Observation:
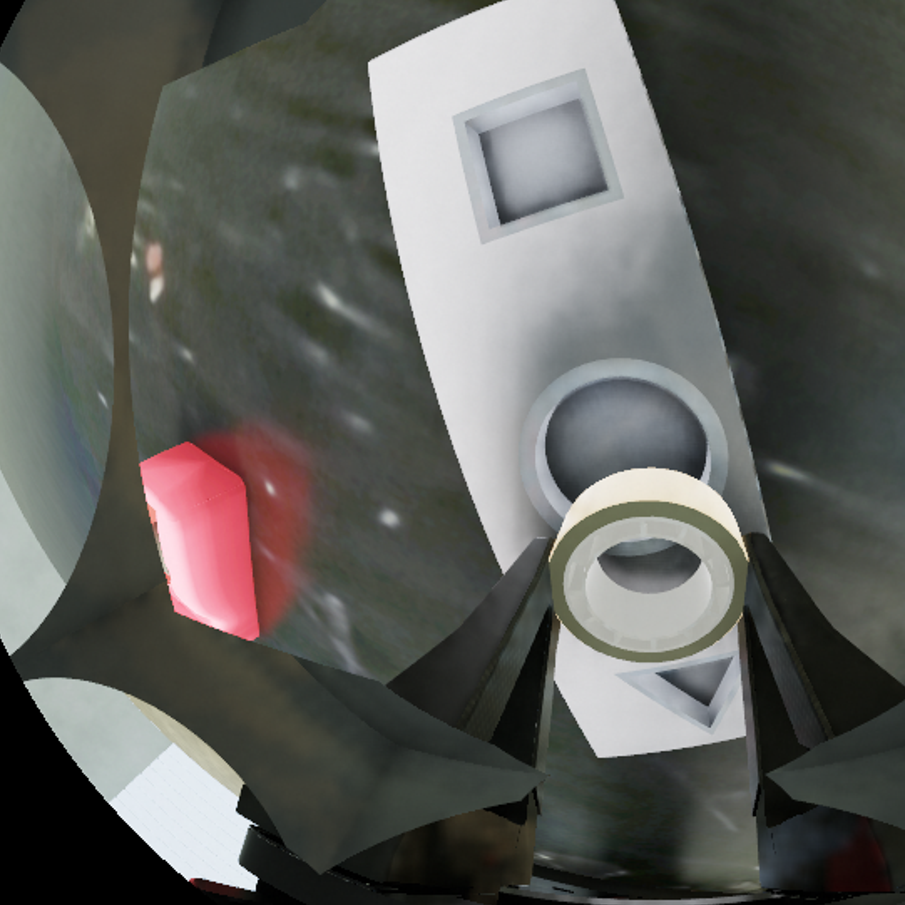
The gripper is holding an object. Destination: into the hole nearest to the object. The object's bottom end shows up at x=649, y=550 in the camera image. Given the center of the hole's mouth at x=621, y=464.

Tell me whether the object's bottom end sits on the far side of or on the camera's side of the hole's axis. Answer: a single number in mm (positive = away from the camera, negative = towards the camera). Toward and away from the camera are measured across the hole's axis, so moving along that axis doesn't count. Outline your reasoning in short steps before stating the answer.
Leading end at x=649, y=550, hole at x=621, y=464
Gap along the axis ≈ 9.8 mm
Pushed straight in, it lands at x=650, y=531
Its miss has a component of 63.0 px away from the camera
Scale that way ≈ 3.68 px/mm
Offset = 63.0 / 3.68 = 17.1 mm
=> 17.1
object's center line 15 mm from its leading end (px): x=648, y=585
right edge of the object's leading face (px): x=737, y=558
